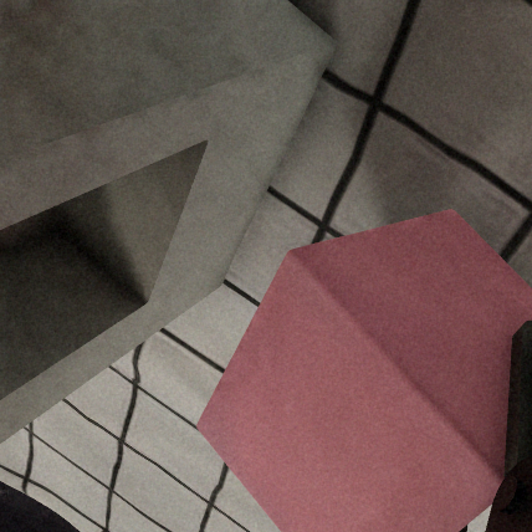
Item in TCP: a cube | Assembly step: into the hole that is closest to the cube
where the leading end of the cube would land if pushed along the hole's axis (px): (169, 185)
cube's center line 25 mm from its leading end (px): (403, 403)
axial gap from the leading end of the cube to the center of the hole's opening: 41 mm
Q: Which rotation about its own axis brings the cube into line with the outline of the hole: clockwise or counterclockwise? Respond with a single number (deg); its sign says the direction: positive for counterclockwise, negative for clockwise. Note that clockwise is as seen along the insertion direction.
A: +2
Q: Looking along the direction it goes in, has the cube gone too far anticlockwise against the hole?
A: No
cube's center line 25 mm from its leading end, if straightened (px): (417, 390)
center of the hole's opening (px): (91, 277)
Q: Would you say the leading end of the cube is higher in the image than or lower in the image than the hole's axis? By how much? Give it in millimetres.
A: 25 mm higher
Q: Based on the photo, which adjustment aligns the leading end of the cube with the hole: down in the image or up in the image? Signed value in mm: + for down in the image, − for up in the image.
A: +25
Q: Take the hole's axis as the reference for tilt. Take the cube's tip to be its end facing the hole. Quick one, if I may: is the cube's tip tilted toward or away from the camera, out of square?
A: Away
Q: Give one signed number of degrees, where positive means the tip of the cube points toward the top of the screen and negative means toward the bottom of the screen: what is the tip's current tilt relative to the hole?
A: 10
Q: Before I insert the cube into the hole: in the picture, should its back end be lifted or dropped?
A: Lifted
